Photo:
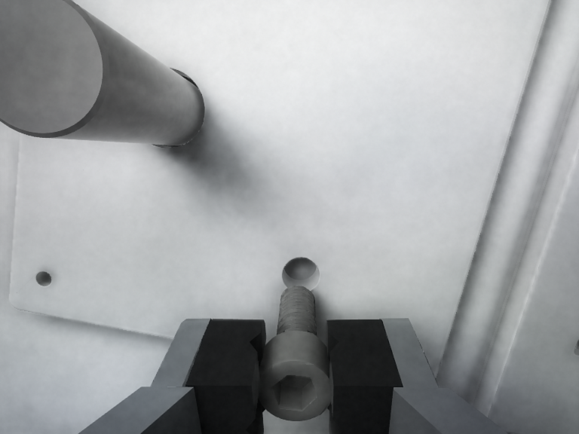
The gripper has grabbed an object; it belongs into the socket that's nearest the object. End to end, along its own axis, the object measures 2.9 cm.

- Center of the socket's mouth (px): [300, 275]
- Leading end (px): [297, 299]
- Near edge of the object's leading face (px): [296, 284]
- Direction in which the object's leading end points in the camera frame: [0.04, -0.32, 0.95]
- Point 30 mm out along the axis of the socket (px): [305, 338]
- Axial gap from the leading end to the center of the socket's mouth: 2.5 mm
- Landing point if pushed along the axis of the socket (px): [297, 295]
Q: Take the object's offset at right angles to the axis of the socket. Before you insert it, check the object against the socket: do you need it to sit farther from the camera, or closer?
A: Closer
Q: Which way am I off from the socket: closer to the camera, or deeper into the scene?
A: Deeper into the scene.
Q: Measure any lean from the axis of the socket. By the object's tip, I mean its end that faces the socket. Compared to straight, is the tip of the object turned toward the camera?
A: Yes
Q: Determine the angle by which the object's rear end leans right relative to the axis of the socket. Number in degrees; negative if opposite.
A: -2
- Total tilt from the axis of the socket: 8°
